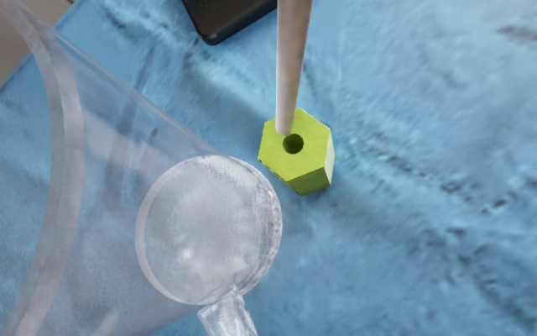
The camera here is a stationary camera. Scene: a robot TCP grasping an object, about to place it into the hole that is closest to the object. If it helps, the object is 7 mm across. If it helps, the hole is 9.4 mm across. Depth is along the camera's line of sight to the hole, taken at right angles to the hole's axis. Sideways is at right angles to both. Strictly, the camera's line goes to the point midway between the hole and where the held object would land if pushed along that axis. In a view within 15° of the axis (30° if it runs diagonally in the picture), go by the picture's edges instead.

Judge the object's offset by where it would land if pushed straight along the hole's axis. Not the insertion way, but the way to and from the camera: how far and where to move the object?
4 mm closer to the camera

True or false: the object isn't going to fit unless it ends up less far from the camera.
True

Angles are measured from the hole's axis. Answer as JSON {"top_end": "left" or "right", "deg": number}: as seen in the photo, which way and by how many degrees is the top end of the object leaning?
{"top_end": "right", "deg": 10.9}

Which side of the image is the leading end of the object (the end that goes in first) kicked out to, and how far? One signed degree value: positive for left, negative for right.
10.9°

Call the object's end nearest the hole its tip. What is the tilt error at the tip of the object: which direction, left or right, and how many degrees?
Left, 10.9°

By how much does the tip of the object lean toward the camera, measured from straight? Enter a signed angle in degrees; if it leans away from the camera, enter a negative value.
-6.1°

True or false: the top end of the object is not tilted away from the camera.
True

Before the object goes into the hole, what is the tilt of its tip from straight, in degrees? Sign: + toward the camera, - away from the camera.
-6.1°
